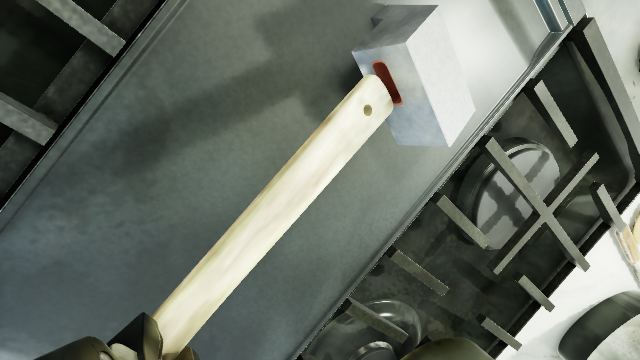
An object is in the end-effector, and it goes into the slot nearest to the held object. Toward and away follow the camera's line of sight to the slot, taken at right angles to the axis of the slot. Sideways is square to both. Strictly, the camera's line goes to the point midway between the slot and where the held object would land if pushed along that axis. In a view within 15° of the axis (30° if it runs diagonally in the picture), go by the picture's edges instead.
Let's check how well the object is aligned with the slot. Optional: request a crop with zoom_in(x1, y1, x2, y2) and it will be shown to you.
zoom_in(210, 0, 420, 210)
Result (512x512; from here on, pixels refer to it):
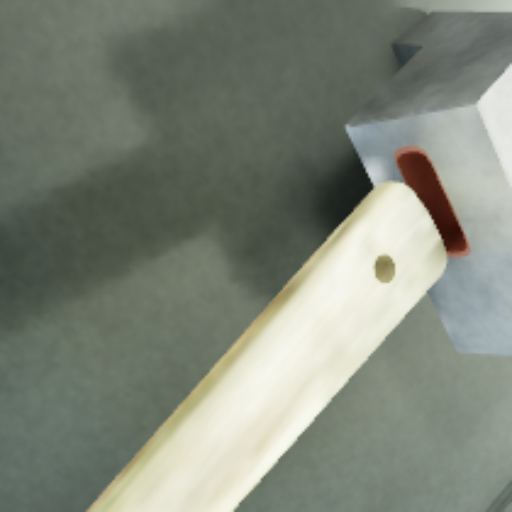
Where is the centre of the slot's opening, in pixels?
(432, 203)
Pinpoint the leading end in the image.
(421, 217)
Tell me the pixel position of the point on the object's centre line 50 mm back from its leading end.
(296, 361)
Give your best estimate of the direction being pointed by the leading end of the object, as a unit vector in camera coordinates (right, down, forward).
[0.59, -0.70, 0.42]
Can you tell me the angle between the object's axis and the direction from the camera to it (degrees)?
50°
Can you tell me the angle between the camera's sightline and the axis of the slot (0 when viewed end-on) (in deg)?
49°
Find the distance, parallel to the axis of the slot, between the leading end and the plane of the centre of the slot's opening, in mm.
3 mm
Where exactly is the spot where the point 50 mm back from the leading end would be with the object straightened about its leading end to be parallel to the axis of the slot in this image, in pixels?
(296, 360)
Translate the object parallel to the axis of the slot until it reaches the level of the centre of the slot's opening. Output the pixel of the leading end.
(428, 208)
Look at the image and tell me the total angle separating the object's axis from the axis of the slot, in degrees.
0°
